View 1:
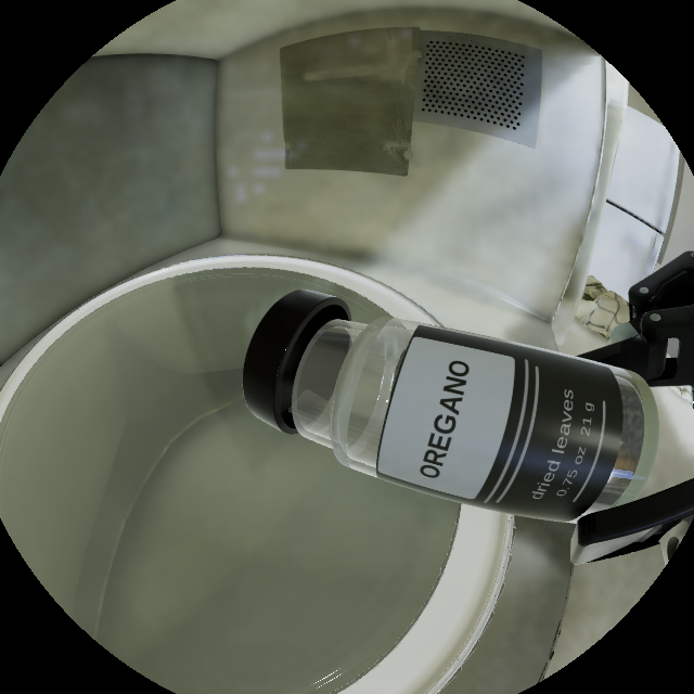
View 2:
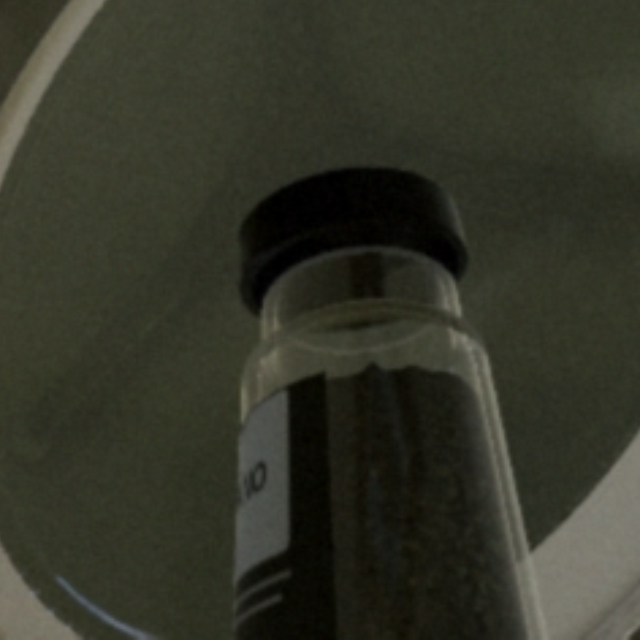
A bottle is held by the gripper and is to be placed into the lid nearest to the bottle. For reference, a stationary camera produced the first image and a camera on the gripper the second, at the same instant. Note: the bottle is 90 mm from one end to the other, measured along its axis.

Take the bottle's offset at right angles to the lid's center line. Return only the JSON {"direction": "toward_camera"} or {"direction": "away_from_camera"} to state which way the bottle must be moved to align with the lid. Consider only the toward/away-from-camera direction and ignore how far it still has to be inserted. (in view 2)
{"direction": "toward_camera"}

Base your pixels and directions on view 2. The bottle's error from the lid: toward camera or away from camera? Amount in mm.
Away from camera, 2 mm.

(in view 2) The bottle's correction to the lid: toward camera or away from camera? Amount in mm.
Toward camera, 2 mm.

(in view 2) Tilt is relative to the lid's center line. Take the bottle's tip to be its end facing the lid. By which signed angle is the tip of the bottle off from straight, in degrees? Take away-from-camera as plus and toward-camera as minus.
+6°

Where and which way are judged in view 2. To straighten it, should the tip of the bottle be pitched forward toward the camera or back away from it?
The tip should be pitched forward toward the camera.

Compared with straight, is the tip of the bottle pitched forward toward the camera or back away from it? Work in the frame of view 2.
The tip is pitched back away from the camera.

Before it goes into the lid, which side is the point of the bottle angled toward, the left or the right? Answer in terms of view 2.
It's angled toward the right.

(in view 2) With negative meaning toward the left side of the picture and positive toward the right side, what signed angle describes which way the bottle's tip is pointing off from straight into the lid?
+3°
